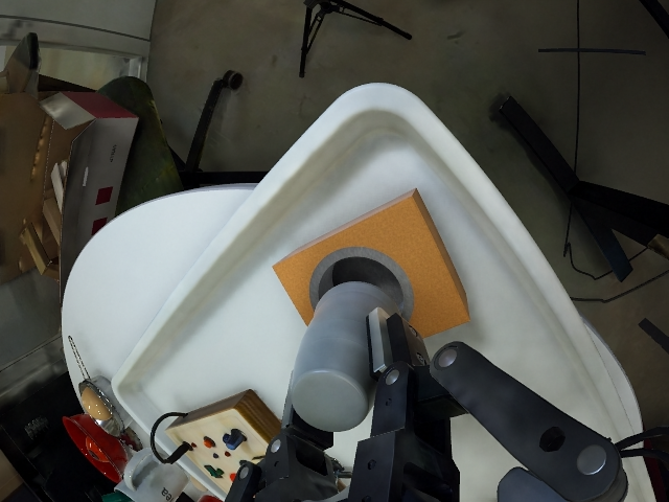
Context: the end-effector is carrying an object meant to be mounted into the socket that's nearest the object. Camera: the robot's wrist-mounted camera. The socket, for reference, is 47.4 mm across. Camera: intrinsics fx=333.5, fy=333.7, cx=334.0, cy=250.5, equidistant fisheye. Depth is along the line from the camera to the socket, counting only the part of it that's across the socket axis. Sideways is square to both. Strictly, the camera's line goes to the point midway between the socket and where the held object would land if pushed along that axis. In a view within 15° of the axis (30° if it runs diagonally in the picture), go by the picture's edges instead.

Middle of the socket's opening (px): (359, 298)
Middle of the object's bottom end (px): (357, 323)
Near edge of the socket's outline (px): (378, 261)
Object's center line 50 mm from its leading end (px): (339, 373)
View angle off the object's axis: 24.8°
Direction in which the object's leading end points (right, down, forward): [0.20, -0.19, 0.96]
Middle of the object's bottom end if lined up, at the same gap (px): (356, 305)
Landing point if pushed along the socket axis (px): (361, 316)
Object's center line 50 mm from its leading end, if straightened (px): (328, 381)
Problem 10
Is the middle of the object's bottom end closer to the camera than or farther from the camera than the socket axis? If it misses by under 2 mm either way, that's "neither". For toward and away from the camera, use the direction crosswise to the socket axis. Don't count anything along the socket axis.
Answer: Farther
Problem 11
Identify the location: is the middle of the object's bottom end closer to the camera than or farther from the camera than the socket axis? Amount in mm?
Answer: Farther, 9 mm
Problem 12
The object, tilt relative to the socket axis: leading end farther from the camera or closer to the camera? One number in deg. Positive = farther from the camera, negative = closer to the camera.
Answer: 7.5
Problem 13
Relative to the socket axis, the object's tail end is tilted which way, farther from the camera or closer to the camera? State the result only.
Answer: Closer
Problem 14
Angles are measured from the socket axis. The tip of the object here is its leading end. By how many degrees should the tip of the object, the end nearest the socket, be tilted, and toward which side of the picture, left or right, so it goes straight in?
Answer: 2.5° to the right
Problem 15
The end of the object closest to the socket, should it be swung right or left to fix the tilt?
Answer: It should be swung right.
